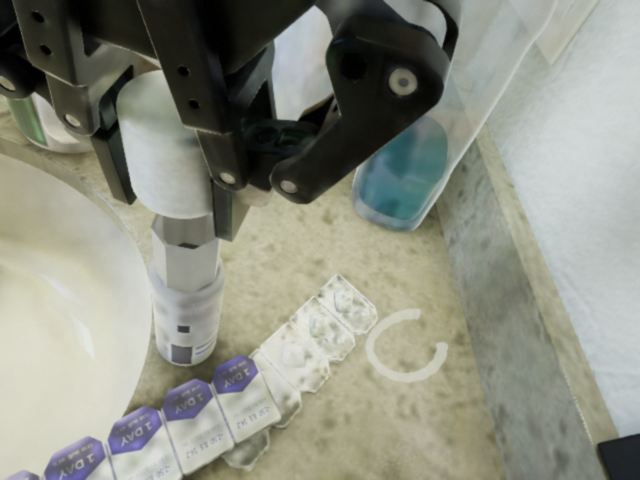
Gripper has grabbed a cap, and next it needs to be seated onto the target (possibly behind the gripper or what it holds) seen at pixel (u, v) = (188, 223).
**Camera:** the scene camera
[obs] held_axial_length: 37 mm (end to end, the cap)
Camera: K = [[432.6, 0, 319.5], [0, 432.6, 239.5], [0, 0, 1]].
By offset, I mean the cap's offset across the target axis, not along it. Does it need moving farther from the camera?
Yes.

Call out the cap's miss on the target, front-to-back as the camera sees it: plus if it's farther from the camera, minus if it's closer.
-3.7 mm

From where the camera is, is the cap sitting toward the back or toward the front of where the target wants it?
front

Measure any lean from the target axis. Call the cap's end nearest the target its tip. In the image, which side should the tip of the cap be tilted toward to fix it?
Left

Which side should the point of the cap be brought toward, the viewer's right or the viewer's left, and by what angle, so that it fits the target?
The viewer's left, 2.2°

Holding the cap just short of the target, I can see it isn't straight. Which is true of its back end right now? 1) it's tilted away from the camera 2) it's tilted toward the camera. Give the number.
2

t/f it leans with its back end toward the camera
true

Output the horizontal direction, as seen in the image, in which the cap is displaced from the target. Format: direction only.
left

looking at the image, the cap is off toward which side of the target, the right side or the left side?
the left side
